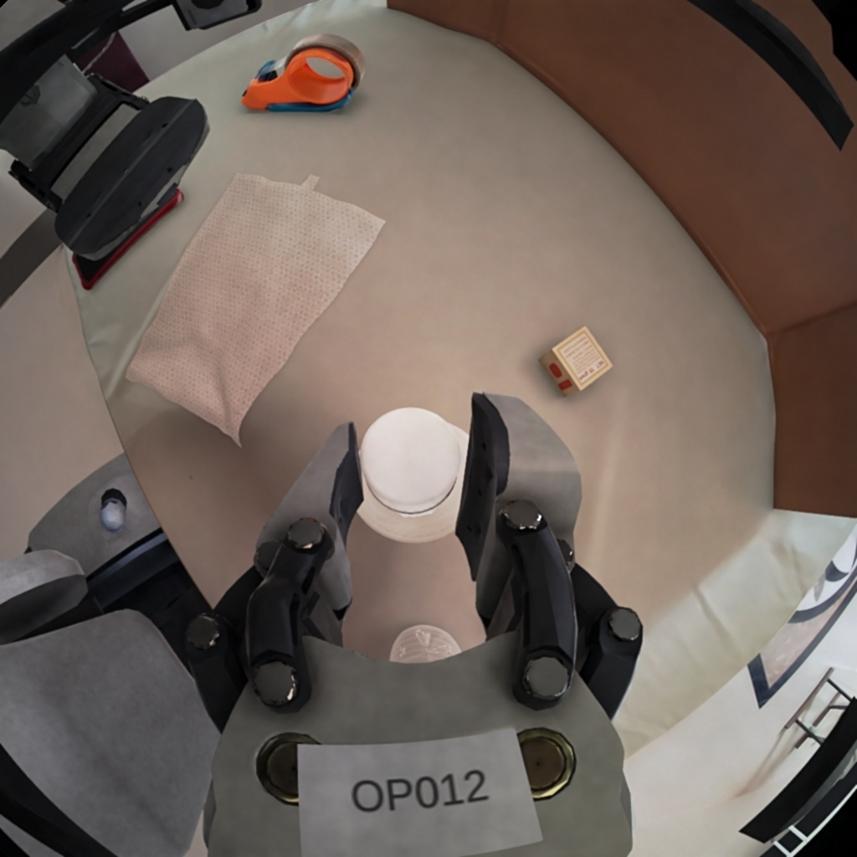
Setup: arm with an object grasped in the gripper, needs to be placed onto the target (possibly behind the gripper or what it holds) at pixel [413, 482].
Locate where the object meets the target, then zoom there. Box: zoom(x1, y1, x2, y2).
zoom(310, 410, 470, 570)
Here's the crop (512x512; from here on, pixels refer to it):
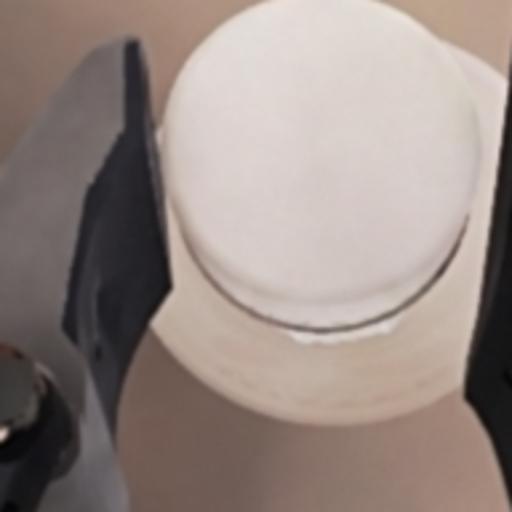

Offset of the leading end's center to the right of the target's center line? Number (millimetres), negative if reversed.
-1.0

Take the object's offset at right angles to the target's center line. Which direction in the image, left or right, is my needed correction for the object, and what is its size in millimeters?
Right, 1.0 mm

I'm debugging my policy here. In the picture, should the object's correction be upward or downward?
Downward

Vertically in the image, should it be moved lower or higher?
Lower

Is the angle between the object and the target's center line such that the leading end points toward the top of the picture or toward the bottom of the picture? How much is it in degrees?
down, 13°

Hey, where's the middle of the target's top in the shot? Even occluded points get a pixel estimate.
[331, 231]

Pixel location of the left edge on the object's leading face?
[174, 186]

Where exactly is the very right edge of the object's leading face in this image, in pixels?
[471, 185]

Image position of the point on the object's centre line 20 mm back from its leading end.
[318, 141]

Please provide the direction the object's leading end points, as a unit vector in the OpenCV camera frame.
[-0.02, 0.30, 0.95]

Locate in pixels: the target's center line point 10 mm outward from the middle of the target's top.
[332, 236]

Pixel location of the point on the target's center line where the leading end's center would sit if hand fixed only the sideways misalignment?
[331, 234]

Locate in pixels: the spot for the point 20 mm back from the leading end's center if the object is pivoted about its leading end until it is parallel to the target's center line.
[323, 191]

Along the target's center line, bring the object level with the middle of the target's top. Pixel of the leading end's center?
[322, 185]
